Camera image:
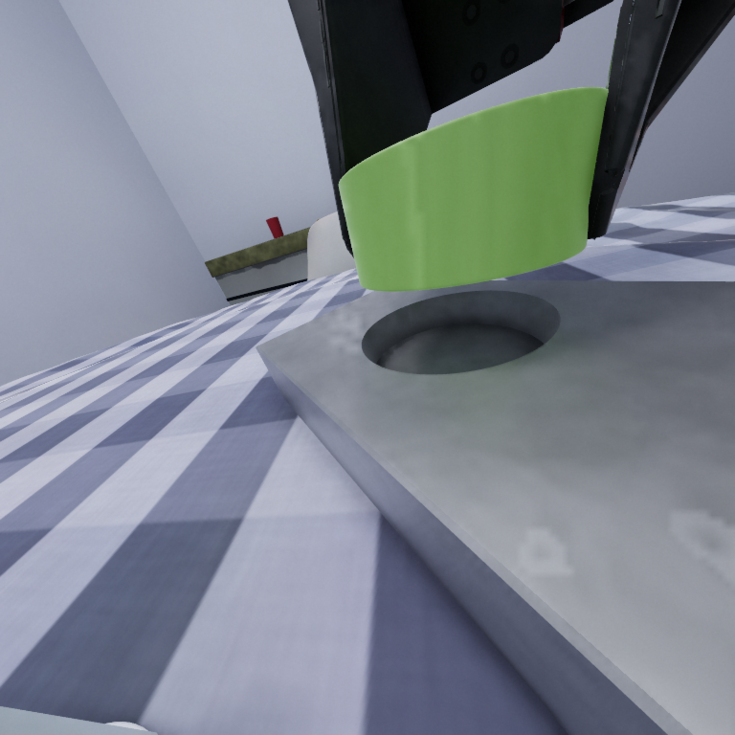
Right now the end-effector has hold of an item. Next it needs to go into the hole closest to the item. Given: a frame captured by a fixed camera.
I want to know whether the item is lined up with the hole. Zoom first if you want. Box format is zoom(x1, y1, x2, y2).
zoom(305, 70, 735, 500)
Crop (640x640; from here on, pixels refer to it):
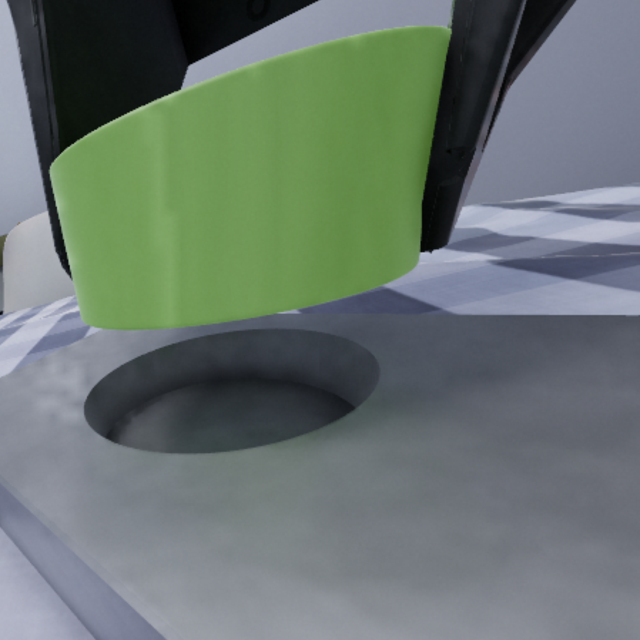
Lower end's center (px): [224, 287]
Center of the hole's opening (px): [212, 376]
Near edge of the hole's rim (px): [215, 452]
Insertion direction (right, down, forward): [0.26, 0.83, 0.49]
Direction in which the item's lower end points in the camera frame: [0.21, 0.86, 0.46]
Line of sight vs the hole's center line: 66°
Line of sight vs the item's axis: 81°
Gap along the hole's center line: 16.9 mm
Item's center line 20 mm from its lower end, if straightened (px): [212, 142]
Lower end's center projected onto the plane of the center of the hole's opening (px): [232, 379]

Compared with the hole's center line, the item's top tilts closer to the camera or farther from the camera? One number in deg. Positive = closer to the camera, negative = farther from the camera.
-3

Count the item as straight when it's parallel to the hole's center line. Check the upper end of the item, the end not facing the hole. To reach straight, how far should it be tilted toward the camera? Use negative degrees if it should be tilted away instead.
3°

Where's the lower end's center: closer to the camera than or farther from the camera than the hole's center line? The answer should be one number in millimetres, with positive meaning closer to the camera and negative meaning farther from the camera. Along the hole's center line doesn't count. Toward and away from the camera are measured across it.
2.8

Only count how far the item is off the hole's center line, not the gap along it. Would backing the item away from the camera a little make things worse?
No
